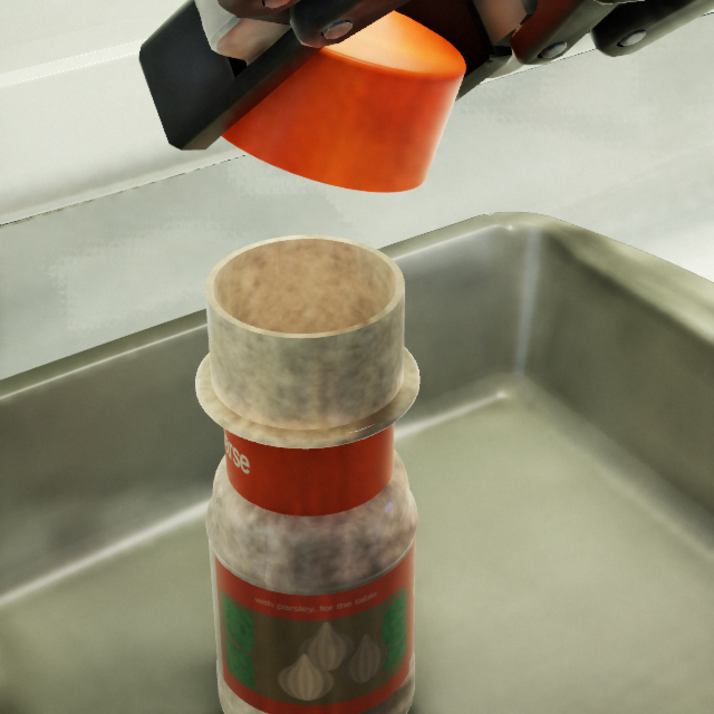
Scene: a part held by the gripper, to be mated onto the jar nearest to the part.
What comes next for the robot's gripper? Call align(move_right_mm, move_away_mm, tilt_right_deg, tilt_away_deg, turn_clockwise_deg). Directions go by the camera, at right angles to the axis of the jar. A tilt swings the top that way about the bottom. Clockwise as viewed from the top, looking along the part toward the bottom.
align(-2.3, 0.5, -19, -7, 0)

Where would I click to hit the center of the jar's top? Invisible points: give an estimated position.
[305, 283]

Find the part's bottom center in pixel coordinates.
[313, 139]

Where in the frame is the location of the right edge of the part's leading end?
[426, 172]

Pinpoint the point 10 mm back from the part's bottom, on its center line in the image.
[330, 88]

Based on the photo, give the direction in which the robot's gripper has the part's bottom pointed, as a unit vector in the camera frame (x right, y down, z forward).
[-0.31, 0.85, 0.42]

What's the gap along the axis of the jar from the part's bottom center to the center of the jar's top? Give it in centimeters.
3.11 cm

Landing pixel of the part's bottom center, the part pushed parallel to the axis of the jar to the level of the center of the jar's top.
[317, 284]

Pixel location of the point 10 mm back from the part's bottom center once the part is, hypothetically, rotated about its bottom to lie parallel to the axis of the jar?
[312, 89]
